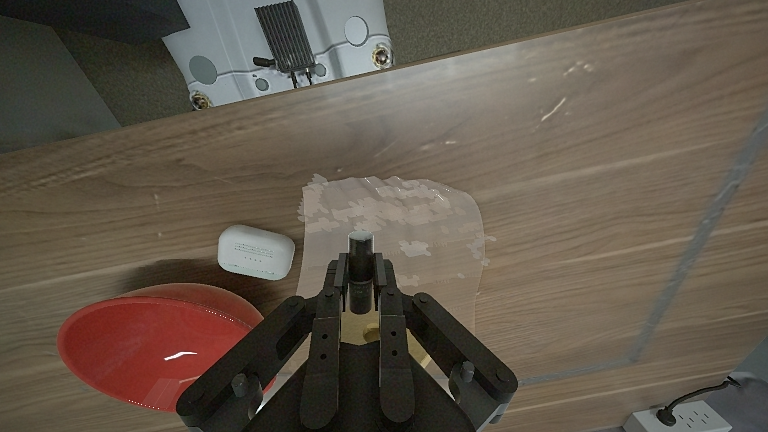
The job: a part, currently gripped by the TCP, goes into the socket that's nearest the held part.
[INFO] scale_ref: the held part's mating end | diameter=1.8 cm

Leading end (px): (360, 307)
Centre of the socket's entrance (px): (374, 333)
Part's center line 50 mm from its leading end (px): (360, 249)
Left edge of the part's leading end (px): (349, 307)
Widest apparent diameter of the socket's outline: 24 px
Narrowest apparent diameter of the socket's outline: 22 px
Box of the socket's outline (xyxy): [362, 323, 386, 344]
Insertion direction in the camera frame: [-0.07, 0.89, 0.46]
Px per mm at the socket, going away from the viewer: 1.1
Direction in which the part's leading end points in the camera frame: [-0.04, 0.95, 0.30]
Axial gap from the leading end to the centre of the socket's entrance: 31.8 mm
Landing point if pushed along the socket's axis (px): (359, 333)

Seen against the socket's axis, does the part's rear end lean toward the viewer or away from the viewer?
Away

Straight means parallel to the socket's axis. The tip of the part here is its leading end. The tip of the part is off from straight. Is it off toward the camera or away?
toward

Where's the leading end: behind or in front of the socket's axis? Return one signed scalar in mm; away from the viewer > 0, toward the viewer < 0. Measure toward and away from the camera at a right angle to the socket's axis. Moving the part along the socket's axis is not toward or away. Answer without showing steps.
-0.6

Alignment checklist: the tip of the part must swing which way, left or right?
left
